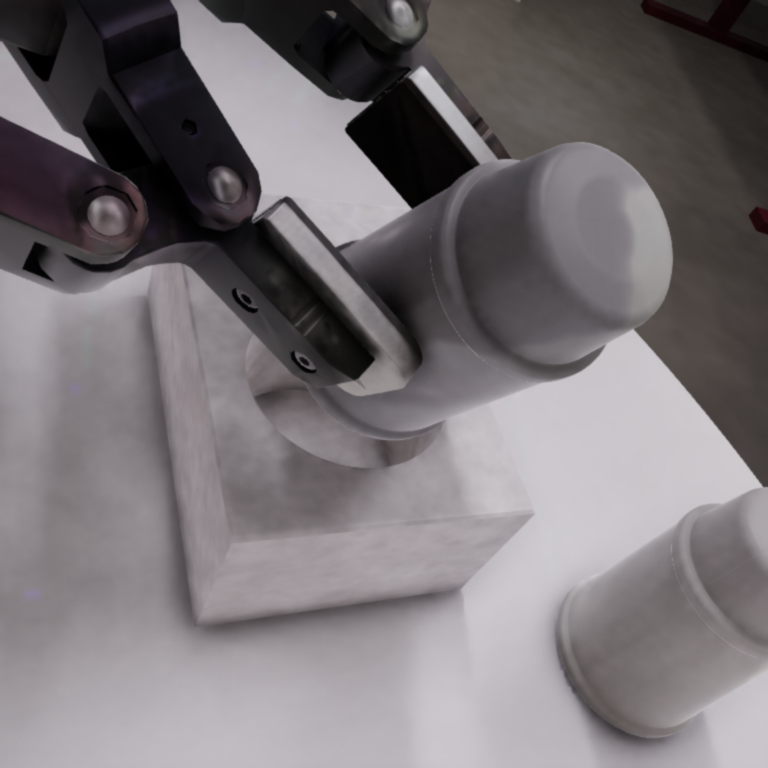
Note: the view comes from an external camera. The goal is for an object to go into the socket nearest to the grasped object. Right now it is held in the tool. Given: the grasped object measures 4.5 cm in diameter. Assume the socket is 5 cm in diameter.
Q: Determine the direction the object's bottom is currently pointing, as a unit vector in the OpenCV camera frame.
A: [-0.48, 0.19, 0.86]
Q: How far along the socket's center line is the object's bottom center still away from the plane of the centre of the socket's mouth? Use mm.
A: 17.5 mm
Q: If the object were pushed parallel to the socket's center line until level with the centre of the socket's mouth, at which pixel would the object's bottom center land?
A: [357, 388]
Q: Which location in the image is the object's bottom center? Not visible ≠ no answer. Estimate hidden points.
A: [382, 340]
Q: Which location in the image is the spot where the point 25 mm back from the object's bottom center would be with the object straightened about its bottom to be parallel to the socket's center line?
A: [425, 258]
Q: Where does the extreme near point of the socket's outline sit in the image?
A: [310, 453]
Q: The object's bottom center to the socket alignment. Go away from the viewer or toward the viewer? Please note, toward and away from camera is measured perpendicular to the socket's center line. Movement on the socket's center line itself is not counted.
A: away
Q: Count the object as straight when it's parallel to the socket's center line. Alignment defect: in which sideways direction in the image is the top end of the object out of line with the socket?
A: Right
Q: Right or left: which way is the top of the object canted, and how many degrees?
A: Right, 18 degrees
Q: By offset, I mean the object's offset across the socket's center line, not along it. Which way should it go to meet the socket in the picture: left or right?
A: Left
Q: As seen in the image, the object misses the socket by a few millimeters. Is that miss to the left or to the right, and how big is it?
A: To the right, 2.7 mm
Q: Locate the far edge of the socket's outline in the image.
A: [381, 317]
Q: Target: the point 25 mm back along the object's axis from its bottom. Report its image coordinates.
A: [444, 309]
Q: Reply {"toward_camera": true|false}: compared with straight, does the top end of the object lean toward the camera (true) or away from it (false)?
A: {"toward_camera": true}
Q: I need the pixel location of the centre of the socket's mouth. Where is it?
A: [349, 378]
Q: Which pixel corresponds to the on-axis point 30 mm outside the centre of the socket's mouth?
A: [393, 291]
